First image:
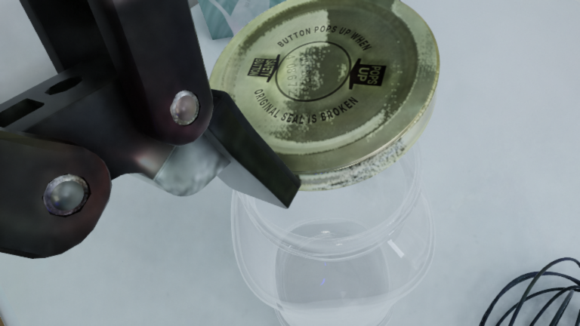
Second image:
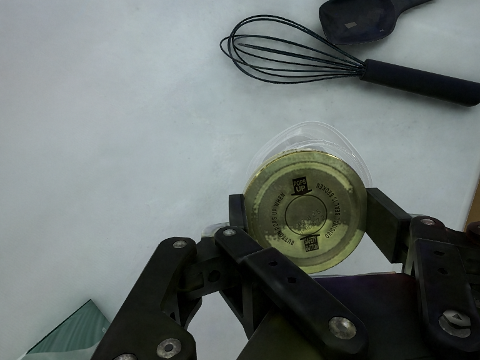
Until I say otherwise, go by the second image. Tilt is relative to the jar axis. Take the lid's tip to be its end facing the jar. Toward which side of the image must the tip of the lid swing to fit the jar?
Right

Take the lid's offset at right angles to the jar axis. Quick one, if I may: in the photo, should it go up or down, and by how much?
Up, 7.0 mm

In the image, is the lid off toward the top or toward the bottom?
Bottom

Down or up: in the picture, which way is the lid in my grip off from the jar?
down

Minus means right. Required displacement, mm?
-10.8 mm

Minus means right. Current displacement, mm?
10.8 mm

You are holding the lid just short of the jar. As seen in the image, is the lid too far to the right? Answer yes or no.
No

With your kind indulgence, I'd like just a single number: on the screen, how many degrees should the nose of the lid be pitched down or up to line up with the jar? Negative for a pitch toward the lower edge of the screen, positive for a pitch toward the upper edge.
-6°

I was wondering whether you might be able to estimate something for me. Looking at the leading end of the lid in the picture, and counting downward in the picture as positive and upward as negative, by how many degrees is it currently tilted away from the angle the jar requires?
-6°

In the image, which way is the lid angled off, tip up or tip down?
Tip up
